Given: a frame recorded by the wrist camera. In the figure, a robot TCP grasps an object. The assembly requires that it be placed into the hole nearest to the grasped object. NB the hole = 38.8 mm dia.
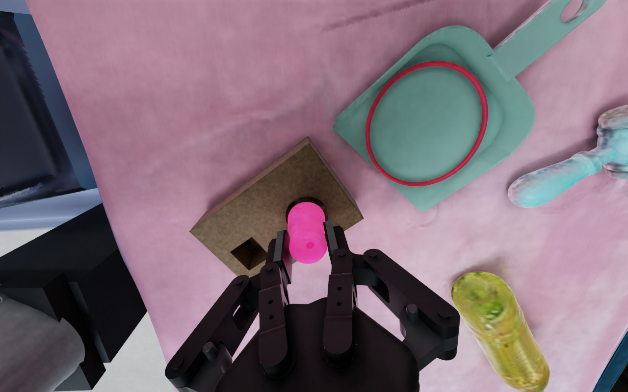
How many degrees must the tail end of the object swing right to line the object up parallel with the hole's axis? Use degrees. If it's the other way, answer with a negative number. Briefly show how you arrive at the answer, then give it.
Leading end at (306, 217)
30 mm back along its center line: (307, 236)
If it were straight, that would be at (306, 234)
The difference has a component of 0.5 px right
At about 1.26 px/mm, that's 0.5 / 1.26 = 0.4 mm
Its tail end leans asin(0.4 / 30) = 1° that way, so its leading end points left
=> -1

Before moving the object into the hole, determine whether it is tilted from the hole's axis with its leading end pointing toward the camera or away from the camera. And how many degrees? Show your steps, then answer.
If it were straight, the object would be seen about 27° from end-on
It's seen about 32° from end-on
Its tail end leans 32 - 27 = 5° away from the camera, so its leading end points toward the camera
=> Toward, 5 degrees

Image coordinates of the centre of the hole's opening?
(306, 216)

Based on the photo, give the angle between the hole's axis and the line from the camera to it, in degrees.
27 degrees

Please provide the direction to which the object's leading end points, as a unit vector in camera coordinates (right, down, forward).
[-0.06, -0.45, 0.89]

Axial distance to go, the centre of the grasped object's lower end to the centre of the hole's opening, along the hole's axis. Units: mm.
1.7 mm

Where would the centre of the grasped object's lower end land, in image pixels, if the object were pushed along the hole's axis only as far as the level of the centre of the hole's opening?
(306, 216)

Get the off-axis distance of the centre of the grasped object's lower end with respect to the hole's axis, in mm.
0.6 mm
